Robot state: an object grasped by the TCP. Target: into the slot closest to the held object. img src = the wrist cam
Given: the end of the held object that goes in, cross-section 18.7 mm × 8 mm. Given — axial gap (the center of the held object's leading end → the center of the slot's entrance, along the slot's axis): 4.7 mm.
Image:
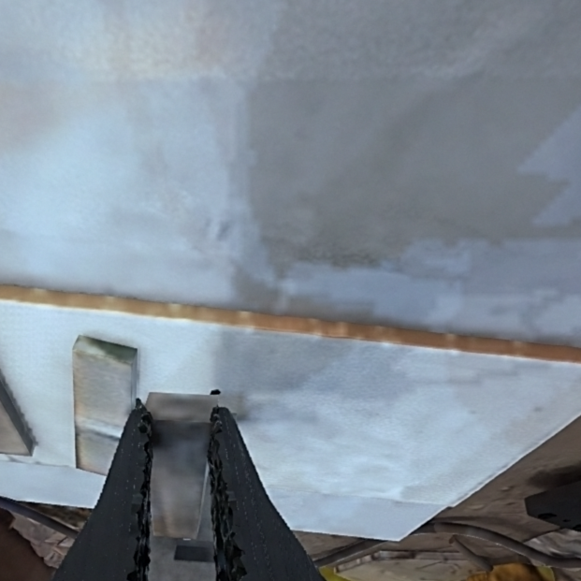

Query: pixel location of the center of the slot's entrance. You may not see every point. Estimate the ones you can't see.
(196, 550)
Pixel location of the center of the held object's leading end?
(177, 528)
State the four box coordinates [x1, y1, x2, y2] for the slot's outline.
[172, 538, 219, 562]
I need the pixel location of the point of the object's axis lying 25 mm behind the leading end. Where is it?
(177, 509)
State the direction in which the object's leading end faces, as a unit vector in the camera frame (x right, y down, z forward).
[-0.06, 0.53, 0.85]
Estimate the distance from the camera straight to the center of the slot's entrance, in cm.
22.8 cm
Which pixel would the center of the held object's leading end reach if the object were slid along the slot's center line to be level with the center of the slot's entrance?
(176, 532)
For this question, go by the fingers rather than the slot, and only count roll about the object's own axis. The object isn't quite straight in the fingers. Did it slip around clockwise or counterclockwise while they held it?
It slipped around clockwise, 8.9 degrees.
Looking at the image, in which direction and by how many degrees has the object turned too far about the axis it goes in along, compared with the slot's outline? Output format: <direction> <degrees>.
clockwise 2.5
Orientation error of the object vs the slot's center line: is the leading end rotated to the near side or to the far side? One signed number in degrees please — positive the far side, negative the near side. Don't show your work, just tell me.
0.7
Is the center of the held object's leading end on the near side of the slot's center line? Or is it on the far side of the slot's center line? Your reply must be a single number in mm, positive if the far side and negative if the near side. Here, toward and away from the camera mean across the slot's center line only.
6.9
